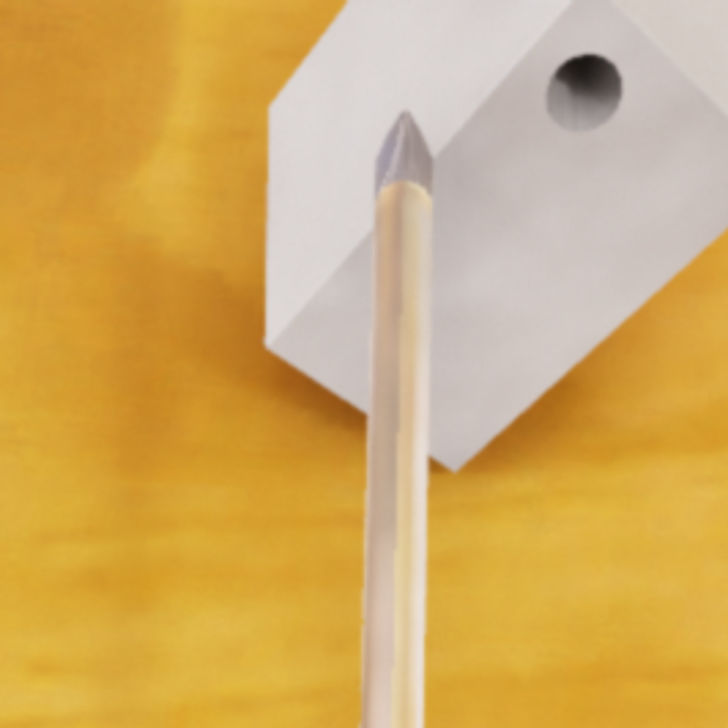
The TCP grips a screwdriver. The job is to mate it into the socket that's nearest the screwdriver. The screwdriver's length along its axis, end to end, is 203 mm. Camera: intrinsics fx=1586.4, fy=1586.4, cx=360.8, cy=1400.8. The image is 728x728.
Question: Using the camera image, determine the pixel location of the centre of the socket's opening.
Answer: (583, 94)
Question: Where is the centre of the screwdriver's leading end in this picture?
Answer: (405, 112)
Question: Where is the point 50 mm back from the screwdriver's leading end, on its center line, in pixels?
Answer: (393, 625)
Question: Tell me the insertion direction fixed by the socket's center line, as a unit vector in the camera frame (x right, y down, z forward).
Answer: [0.00, -0.98, 0.20]
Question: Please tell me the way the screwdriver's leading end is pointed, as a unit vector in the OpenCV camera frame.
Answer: [0.03, -0.98, 0.20]
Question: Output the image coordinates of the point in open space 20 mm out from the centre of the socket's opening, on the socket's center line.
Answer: (590, 287)
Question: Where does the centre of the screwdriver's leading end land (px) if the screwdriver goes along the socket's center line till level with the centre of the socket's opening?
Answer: (405, 89)
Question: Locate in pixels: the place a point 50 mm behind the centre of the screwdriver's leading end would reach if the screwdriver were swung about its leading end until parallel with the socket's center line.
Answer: (407, 623)
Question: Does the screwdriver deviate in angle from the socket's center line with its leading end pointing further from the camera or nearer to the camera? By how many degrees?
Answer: Nearer, 0.2°
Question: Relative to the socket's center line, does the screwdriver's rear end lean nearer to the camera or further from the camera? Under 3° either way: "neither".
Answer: neither
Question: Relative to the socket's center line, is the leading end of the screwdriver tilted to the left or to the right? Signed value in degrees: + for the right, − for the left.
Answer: 1.3
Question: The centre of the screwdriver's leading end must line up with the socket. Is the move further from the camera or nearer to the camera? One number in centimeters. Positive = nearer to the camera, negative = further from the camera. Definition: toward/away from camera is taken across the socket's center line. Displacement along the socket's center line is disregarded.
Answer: -0.19
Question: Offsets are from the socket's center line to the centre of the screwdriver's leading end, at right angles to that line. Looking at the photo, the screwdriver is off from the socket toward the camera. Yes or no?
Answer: Yes
